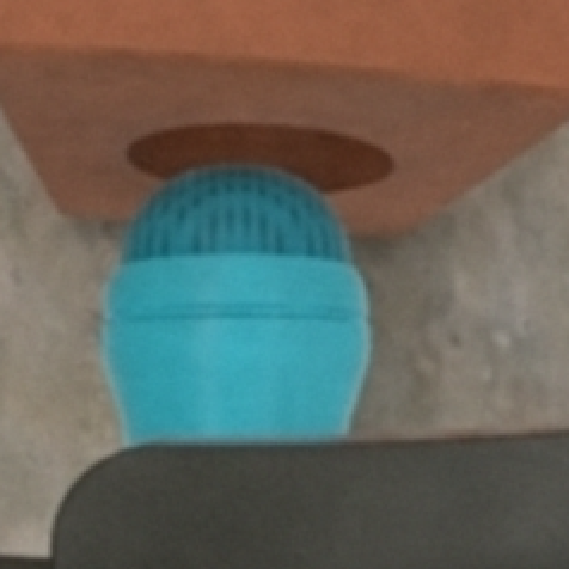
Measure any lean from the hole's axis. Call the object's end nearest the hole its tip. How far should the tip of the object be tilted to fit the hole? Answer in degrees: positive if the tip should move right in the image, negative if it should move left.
+3°
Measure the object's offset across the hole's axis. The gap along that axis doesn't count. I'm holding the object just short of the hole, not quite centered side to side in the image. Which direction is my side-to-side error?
Leftward.
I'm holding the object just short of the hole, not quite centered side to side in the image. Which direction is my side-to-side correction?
Rightward.
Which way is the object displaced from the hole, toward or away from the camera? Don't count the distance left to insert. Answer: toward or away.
away
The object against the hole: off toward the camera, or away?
away
